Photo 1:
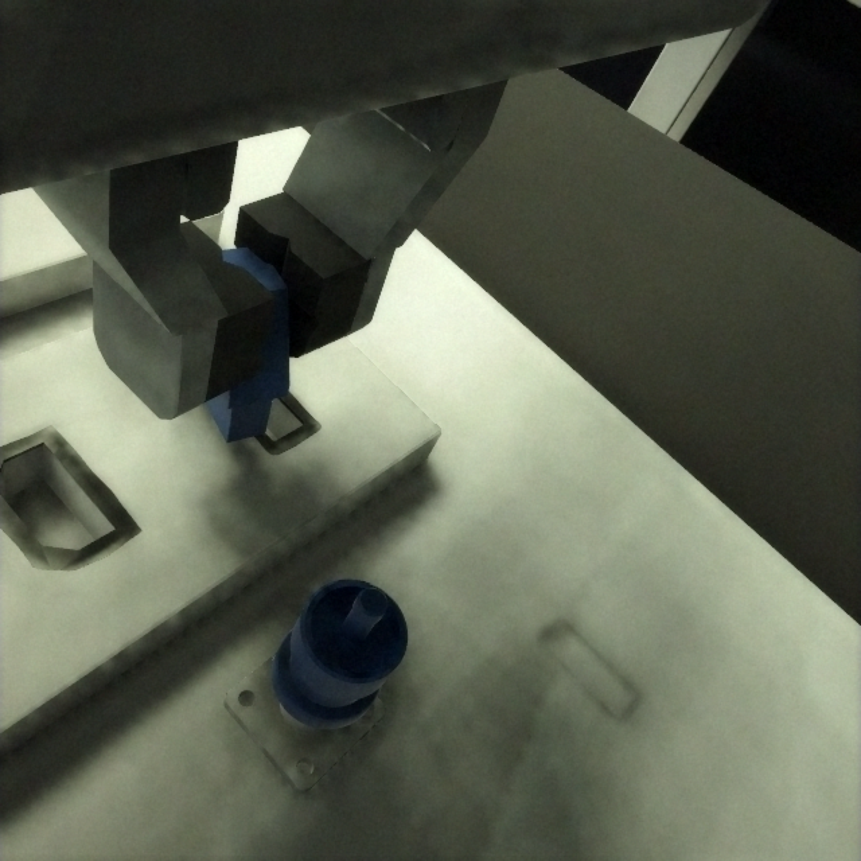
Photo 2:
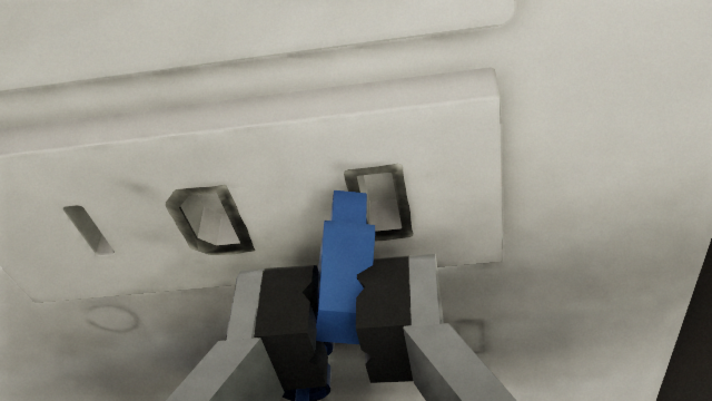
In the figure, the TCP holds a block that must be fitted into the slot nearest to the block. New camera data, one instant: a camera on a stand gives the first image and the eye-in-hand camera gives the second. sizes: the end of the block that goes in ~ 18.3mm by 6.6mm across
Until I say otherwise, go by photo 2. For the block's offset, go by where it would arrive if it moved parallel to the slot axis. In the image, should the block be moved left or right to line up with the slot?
Right
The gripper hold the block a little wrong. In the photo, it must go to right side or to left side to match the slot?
Right side
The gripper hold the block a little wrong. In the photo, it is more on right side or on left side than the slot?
Left side
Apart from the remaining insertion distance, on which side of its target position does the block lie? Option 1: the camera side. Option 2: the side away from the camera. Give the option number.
2
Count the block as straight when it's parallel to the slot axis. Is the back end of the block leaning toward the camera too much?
Yes
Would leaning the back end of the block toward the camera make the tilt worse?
Yes
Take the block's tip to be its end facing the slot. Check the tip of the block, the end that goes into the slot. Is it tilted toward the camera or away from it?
Away from it
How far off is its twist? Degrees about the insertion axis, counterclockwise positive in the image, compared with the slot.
-16
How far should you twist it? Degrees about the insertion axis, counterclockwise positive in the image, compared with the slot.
+16
